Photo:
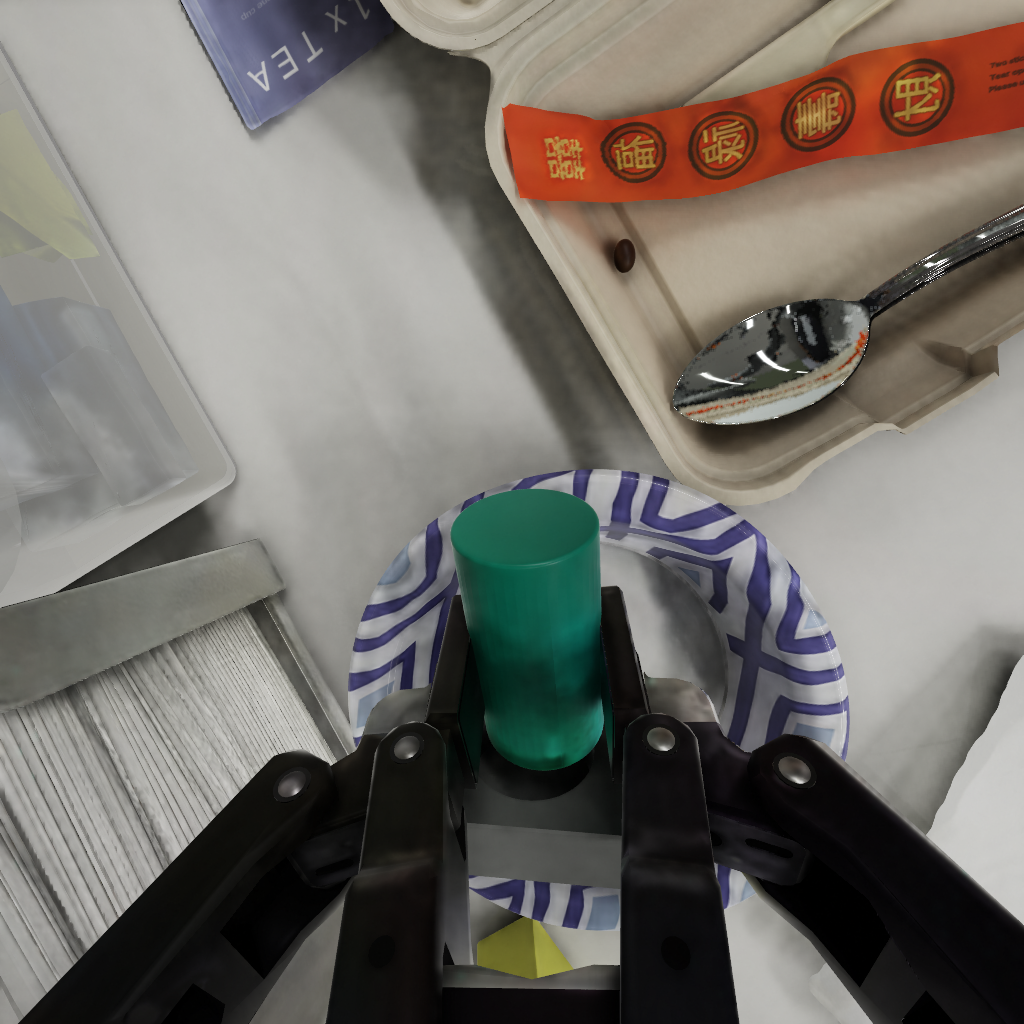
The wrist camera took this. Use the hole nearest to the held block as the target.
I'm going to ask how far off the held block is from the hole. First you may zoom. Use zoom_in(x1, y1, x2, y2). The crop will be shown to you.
zoom_in(300, 330, 760, 790)
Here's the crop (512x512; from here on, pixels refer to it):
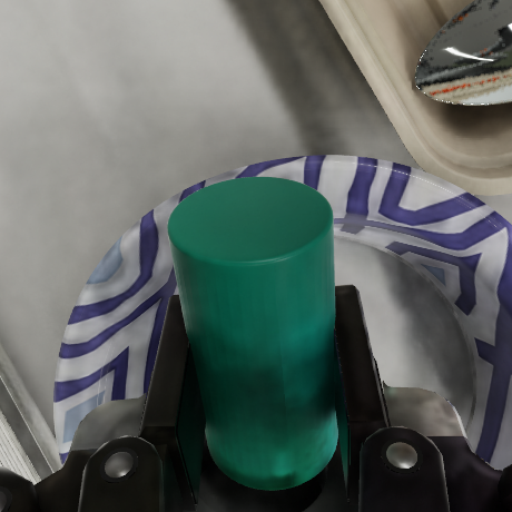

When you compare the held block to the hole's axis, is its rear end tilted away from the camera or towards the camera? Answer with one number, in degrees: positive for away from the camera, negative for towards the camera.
-6
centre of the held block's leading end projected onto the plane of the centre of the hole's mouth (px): (271, 462)
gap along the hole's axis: 9.6 mm

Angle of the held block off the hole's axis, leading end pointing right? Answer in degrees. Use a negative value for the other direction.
+4

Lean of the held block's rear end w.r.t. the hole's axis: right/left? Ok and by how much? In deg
left, 4 deg
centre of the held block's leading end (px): (272, 431)

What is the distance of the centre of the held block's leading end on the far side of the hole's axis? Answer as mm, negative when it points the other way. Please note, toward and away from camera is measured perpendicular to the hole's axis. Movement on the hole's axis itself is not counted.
-0.1
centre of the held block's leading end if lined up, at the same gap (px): (257, 431)
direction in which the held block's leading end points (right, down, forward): [0.09, 0.86, 0.50]
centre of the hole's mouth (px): (257, 461)
